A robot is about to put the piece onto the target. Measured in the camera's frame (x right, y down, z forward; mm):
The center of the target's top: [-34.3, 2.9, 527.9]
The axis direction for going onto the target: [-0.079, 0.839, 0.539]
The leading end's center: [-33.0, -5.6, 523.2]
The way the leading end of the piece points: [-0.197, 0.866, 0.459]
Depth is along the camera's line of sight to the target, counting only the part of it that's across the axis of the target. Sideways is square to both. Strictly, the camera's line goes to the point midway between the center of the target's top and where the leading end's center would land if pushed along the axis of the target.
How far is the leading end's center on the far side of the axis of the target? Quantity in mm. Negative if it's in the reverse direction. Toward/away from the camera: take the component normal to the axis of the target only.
0.7

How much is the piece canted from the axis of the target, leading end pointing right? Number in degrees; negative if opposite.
-7

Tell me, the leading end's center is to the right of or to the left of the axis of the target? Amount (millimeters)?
Right, 0.5 mm

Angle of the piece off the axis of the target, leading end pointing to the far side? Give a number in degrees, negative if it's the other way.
-5
